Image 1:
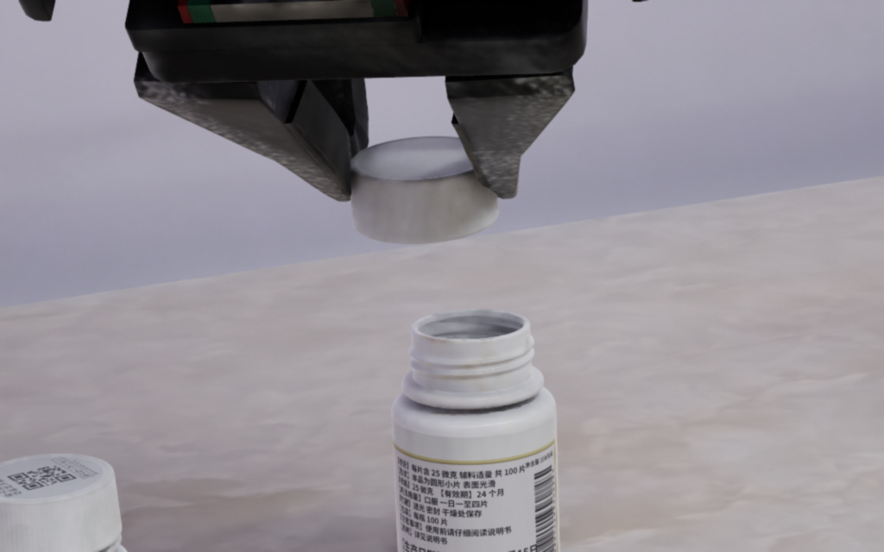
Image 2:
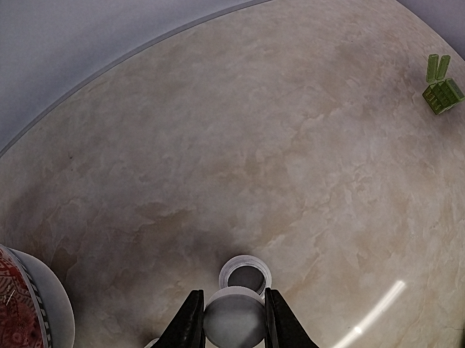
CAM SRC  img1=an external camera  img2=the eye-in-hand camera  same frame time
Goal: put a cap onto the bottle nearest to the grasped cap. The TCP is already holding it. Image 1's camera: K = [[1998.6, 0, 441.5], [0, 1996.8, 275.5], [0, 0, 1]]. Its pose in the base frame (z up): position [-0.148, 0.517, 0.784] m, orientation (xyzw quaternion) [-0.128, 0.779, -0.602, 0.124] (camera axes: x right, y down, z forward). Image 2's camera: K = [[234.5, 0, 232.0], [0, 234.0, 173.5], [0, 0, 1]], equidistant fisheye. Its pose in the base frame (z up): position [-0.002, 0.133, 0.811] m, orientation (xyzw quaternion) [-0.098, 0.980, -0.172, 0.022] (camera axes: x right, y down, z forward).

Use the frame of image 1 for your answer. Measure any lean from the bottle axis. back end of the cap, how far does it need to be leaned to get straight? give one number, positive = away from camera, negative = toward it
+7.0°
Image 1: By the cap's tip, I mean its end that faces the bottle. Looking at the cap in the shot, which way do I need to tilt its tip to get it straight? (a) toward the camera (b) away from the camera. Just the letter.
a
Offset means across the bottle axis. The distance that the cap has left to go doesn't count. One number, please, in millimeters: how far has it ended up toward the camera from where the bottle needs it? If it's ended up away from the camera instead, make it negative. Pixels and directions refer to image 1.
+11 mm
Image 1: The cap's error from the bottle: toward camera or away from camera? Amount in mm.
Toward camera, 11 mm.
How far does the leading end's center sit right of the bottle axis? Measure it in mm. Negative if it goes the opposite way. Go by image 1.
-8
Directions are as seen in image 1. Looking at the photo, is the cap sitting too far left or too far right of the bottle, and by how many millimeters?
Too far left, 8 mm
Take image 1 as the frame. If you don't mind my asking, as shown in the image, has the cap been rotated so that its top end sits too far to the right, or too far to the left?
Its top end sits 1.8° too far to the left.
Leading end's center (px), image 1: (425, 218)
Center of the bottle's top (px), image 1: (470, 324)
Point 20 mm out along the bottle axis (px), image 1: (467, 228)
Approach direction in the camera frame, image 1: [0.04, 0.97, 0.25]
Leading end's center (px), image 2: (235, 314)
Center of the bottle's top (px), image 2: (246, 284)
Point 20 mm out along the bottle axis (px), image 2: (248, 288)
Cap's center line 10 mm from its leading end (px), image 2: (235, 322)
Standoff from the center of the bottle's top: 25 mm
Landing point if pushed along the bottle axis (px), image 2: (235, 303)
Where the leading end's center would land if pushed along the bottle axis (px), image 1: (430, 340)
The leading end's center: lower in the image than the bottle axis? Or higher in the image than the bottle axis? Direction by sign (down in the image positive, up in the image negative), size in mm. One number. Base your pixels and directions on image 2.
+12
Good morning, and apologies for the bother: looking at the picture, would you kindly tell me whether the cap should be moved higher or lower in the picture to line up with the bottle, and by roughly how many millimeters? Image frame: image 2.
Higher, by 12 mm
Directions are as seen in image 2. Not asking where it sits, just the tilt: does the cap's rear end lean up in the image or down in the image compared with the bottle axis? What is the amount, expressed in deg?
7.2 degrees down
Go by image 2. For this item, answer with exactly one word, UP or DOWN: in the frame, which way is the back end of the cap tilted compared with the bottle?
DOWN
